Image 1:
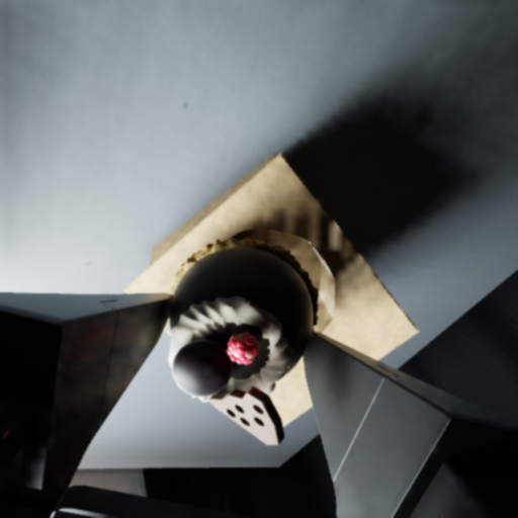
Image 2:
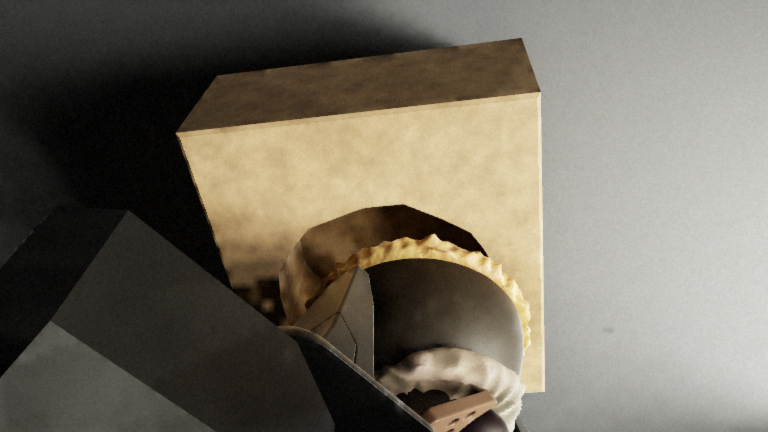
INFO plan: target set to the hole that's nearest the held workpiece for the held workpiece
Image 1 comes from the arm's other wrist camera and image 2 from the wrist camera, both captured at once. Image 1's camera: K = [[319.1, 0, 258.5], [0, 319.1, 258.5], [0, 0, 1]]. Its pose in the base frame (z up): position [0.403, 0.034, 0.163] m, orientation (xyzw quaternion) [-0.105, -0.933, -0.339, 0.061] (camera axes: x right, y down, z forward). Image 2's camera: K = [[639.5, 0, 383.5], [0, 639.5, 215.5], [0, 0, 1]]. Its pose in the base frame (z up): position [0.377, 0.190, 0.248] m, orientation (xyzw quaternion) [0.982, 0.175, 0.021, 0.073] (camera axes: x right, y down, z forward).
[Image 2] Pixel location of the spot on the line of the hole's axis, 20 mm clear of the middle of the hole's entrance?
(385, 348)

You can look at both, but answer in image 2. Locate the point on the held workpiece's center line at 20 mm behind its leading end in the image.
(419, 374)

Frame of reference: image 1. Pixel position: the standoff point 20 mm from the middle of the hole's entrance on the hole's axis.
(266, 320)

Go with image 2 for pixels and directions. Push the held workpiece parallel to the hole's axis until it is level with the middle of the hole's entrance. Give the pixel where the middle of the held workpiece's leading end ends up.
(418, 309)

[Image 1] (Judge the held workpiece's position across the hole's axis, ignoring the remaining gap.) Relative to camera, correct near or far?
Near

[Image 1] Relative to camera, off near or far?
Far

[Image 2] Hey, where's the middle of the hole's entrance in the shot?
(389, 298)

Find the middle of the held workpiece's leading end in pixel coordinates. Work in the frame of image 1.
(243, 308)

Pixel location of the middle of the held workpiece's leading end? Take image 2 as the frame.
(417, 323)

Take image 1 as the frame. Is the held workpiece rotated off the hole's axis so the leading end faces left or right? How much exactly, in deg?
1 deg right

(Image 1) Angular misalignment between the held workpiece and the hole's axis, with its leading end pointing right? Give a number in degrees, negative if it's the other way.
+1

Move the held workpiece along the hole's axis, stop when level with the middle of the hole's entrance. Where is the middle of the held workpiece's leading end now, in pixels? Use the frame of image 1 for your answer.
(243, 303)

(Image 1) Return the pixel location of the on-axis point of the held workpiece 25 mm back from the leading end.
(240, 338)

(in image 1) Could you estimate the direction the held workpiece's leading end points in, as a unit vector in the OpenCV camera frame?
[0.00, -0.29, 0.96]

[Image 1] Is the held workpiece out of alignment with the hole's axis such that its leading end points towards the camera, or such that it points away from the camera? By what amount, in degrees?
2 deg towards

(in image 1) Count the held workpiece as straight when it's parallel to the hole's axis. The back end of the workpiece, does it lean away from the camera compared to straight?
Yes

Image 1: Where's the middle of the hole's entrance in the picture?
(264, 300)
